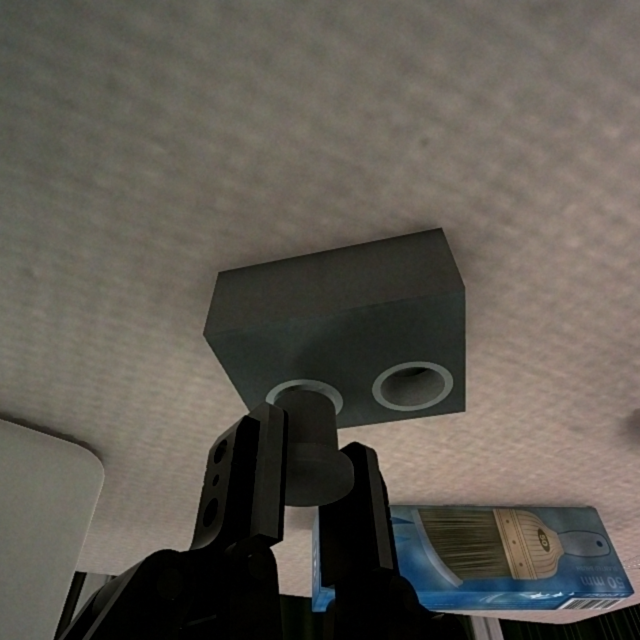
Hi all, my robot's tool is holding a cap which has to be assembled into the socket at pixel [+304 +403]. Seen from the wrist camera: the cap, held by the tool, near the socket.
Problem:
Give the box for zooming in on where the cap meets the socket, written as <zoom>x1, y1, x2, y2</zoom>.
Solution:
<zoom>190, 300, 470, 580</zoom>
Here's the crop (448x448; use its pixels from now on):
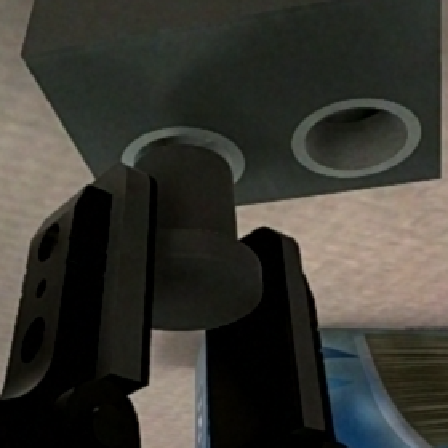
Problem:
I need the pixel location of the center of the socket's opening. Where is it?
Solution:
(182, 165)
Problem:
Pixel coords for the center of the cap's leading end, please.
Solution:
(182, 171)
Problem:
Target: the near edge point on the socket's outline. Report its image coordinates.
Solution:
(183, 135)
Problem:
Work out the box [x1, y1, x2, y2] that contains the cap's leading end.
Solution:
[131, 140, 232, 199]
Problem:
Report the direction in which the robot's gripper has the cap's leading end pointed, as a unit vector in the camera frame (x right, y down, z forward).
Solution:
[-0.01, -0.69, 0.72]
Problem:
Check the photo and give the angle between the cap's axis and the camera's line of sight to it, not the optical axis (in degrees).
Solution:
55.2
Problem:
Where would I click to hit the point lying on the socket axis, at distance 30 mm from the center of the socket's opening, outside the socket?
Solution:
(180, 285)
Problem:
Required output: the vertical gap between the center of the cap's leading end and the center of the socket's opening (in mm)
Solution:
12
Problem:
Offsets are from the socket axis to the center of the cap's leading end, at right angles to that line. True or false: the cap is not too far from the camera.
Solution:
True
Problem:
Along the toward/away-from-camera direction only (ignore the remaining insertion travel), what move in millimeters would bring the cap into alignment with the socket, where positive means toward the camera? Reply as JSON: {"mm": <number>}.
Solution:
{"mm": -16}
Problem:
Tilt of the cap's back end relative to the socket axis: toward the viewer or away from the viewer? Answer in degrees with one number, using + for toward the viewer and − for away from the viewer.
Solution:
0.0
